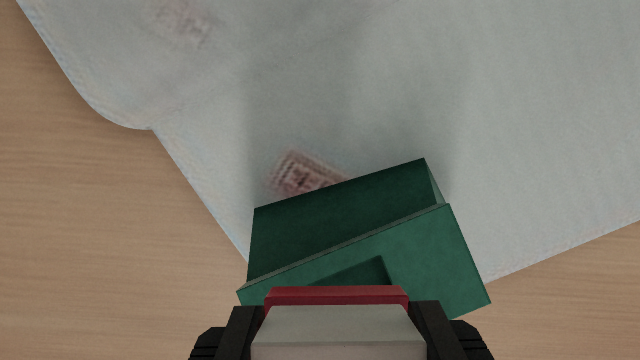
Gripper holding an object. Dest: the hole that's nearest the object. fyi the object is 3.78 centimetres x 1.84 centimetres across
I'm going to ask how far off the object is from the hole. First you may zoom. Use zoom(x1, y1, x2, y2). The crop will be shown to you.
zoom(180, 70, 470, 360)
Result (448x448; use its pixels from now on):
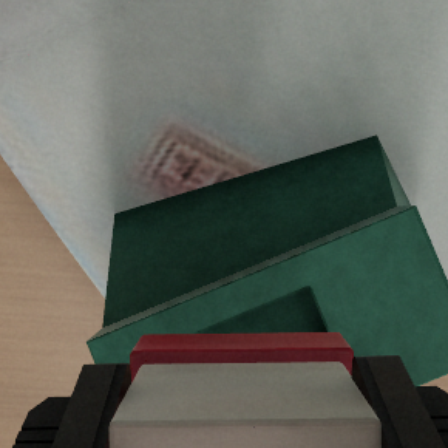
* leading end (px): (241, 381)
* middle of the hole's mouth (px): (241, 369)
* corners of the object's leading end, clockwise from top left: (140, 333), (341, 331), (342, 429), (141, 431)
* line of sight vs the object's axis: 10°
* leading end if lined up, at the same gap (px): (241, 394)
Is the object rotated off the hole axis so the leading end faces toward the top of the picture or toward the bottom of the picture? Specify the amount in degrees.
1° up
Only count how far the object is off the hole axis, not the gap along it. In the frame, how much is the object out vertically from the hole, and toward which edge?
2.3 mm, toward the top edge
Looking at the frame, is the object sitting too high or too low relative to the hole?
Too high
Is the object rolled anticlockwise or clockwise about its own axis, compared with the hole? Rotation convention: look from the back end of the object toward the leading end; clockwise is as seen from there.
clockwise
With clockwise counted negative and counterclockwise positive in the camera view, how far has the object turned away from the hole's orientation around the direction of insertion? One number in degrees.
-22°
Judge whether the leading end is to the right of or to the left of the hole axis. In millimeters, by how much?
0.1 mm left
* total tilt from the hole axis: 1°
